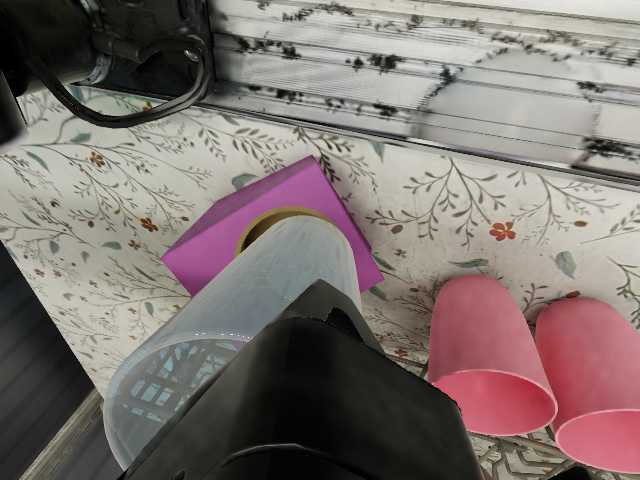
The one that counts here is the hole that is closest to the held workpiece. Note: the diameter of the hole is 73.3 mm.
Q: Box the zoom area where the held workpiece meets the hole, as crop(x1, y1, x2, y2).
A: crop(170, 180, 420, 430)
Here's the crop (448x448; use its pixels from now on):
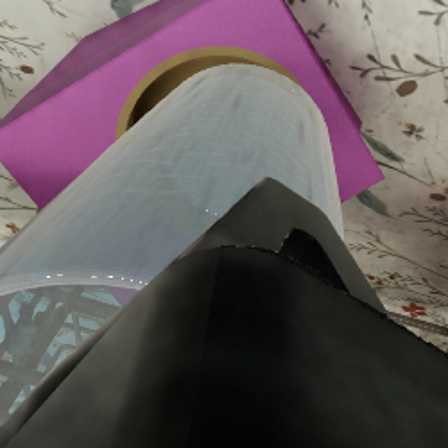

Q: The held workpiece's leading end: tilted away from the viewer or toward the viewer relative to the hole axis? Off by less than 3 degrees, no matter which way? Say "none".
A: none

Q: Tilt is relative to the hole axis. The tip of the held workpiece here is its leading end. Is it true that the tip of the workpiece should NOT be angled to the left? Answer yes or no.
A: no

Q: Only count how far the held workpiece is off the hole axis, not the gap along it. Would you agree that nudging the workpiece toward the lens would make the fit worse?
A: Yes

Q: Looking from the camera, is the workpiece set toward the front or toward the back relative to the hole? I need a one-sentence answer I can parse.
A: It is set toward the front.

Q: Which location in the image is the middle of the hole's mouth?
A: (219, 146)

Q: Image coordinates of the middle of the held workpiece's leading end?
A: (242, 146)

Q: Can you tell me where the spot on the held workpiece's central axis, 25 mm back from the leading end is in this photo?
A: (231, 176)

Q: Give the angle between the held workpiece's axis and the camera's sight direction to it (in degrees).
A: 25

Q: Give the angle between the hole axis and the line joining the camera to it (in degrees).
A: 22

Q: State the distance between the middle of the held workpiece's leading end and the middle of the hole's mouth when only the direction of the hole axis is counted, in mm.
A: 8.2

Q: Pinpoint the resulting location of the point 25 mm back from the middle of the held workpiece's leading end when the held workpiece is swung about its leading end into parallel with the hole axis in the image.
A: (247, 173)

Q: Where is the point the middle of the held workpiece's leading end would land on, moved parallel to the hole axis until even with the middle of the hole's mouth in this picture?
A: (240, 138)
